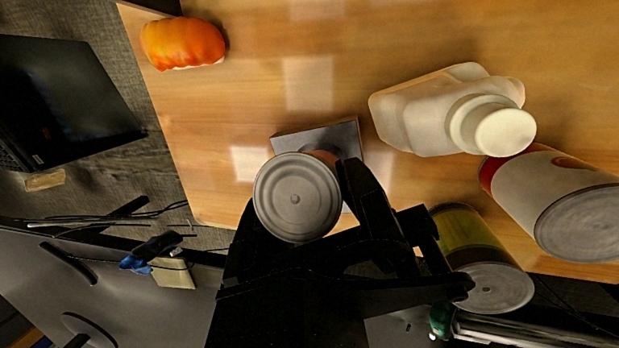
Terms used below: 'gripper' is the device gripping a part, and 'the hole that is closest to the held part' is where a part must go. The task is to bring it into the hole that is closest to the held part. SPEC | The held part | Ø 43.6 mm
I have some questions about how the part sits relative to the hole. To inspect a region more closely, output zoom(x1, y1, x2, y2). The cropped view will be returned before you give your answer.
zoom(220, 90, 410, 280)
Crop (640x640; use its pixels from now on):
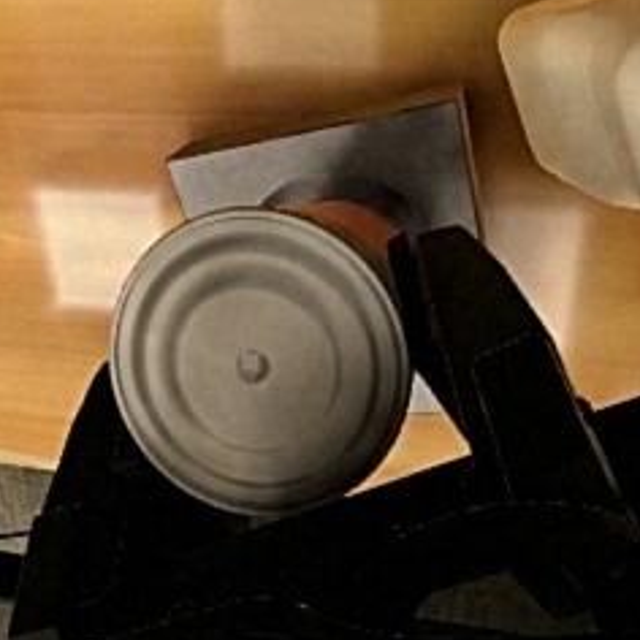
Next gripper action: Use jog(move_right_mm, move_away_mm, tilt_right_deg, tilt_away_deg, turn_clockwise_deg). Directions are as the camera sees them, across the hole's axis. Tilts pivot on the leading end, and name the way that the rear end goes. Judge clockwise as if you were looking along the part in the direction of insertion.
jog(-2.1, -1.2, 7, 17, 0)
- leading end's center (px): (337, 297)
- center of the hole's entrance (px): (338, 270)
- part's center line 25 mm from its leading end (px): (311, 318)
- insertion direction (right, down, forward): [0.23, -0.44, 0.87]
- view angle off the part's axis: 14.5 deg
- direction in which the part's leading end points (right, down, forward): [0.25, -0.13, 0.96]
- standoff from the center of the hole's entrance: 0.0095 m
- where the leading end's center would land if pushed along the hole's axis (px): (345, 278)
